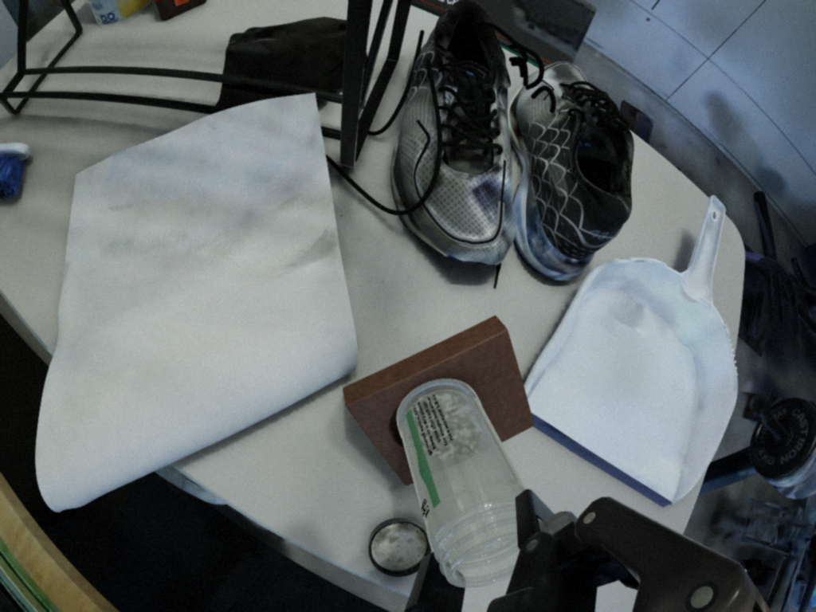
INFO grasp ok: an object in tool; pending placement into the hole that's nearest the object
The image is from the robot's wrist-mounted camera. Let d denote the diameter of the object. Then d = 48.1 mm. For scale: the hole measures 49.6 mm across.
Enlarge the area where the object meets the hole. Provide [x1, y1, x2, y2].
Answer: [290, 240, 590, 540]
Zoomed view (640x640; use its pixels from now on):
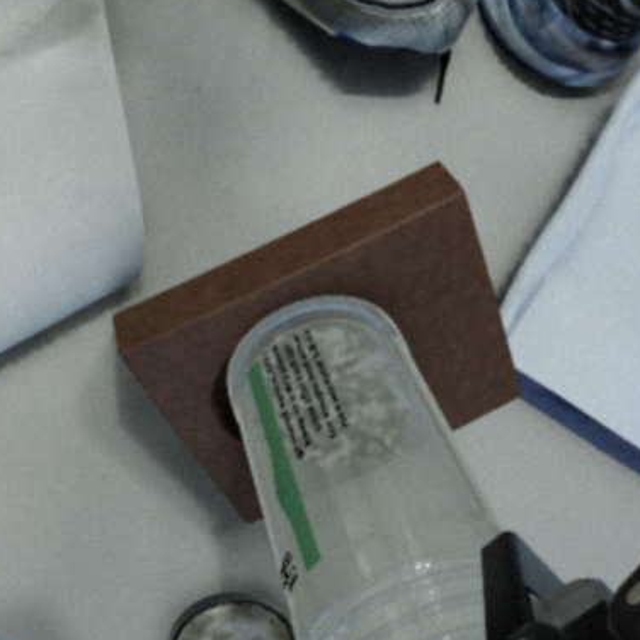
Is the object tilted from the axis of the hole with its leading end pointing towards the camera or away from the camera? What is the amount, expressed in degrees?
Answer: away, 2°
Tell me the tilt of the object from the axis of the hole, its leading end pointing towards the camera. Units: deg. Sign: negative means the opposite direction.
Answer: -2
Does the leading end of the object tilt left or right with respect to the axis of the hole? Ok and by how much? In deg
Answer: right, 1°
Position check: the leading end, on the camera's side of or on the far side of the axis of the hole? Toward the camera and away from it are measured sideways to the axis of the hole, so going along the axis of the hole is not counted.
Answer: camera's side
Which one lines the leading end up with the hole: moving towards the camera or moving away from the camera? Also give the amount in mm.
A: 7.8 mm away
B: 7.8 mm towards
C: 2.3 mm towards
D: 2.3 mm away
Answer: A
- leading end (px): (314, 365)
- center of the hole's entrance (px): (300, 387)
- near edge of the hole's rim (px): (274, 325)
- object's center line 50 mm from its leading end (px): (370, 503)
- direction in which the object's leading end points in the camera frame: [-0.19, -0.42, 0.89]
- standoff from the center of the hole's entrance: 2.0 mm
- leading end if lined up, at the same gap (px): (302, 392)
